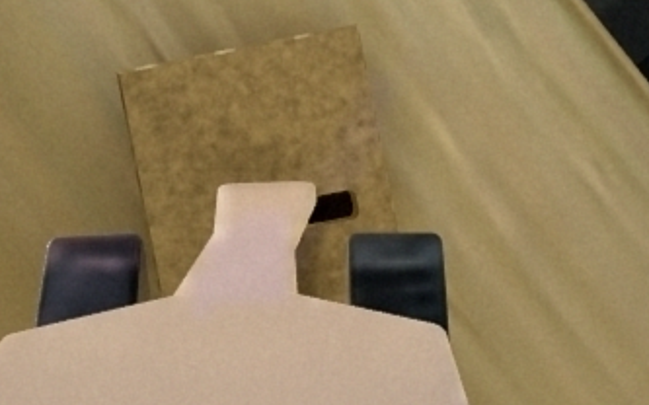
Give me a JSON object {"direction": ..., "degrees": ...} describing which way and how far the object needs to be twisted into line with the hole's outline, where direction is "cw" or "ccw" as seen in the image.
{"direction": "ccw", "degrees": 10}
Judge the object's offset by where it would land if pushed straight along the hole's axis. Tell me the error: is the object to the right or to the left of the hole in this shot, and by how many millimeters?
To the left, 5.1 millimeters
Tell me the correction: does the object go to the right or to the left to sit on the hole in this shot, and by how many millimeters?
To the right, 5.1 millimeters
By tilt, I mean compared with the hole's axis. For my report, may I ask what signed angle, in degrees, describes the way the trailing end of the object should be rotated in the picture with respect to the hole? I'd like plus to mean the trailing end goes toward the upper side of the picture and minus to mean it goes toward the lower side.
+4°
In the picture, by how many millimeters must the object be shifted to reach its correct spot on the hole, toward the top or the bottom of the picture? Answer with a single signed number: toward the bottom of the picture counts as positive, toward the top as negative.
+2.3 mm
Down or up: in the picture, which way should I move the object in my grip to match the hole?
down
